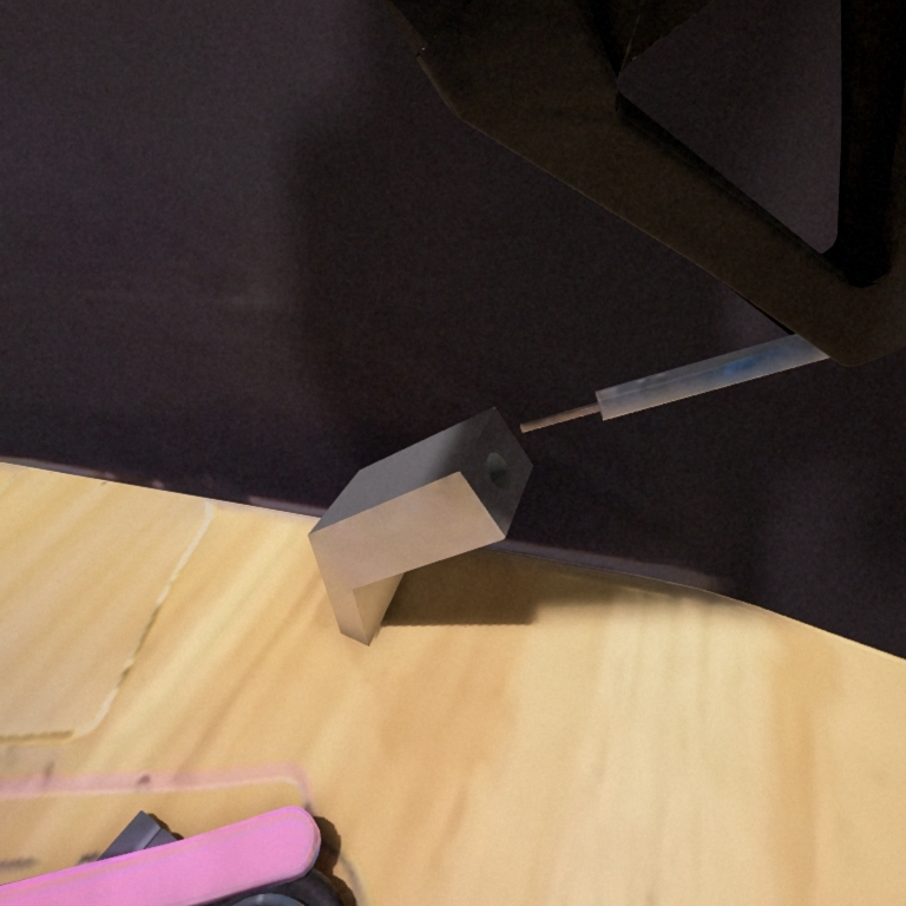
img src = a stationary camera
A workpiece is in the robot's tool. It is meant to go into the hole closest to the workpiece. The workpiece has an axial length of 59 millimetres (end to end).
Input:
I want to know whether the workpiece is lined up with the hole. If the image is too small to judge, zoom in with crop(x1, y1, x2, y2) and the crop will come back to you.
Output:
crop(320, 270, 700, 650)
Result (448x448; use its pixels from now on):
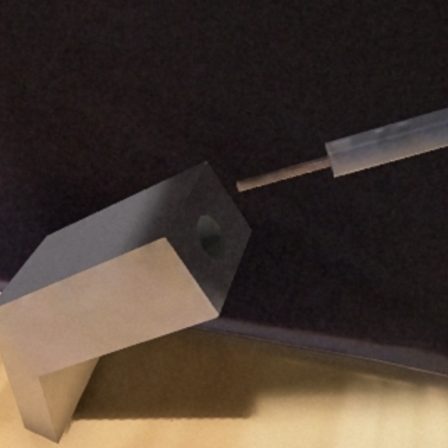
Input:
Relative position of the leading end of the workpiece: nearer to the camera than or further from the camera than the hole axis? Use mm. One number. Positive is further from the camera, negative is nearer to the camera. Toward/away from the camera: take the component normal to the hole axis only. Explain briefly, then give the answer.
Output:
Leading end at (237, 186), hole at (211, 237)
Gap along the axis ≈ 9.7 mm
Pushed straight in, it lands at (187, 208)
Its miss has a component of 11.0 px nearer to the camera
Scale that way ≈ 2.93 px/mm
Offset = 11.0 / 2.93 = 3.8 mm
Answer: -3.8
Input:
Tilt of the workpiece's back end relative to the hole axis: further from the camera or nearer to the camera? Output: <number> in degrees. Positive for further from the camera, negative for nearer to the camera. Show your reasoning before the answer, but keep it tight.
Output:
If it were straight, the workpiece would be seen about 65° from end-on
It's seen about 85° from end-on
Its back end leans 85 - 65 = 20° further from the camera, so its leading end points nearer to the camera
Answer: 20
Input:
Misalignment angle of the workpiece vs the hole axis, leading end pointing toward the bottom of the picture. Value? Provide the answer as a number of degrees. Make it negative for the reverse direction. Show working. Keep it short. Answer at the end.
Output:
Leading end at (237, 186)
20 mm back along its center line: (366, 150)
If it were straight, that would be at (356, 134)
The difference has a component of 17.6 px toward the bottom of the picture
At about 6.89 px/mm, that's 17.6 / 6.89 = 2.6 mm
Its back end leans asin(2.6 / 20) = 7° that way, so its leading end points toward the top of the picture
Answer: -7
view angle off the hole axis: 62°
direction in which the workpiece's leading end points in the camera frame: [-0.94, 0.26, 0.20]
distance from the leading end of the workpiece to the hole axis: 7.0 mm
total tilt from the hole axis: 21°
